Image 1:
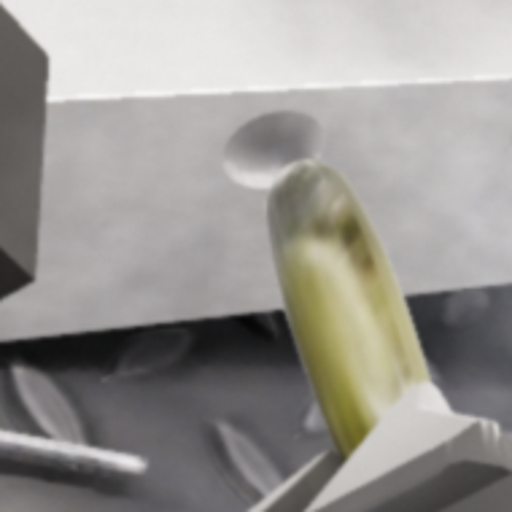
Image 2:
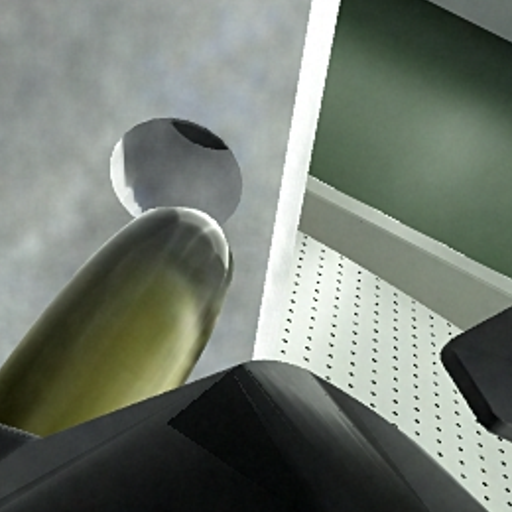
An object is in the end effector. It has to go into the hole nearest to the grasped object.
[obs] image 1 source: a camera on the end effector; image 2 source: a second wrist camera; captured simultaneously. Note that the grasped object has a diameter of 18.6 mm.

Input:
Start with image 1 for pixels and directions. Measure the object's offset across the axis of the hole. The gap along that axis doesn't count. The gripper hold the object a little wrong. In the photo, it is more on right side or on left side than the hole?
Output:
Right side
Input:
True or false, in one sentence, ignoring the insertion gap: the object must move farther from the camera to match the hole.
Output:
True, it must move farther from the camera.
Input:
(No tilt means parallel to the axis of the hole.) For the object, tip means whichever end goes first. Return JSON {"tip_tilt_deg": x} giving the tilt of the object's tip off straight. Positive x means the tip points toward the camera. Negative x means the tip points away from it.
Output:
{"tip_tilt_deg": 9}
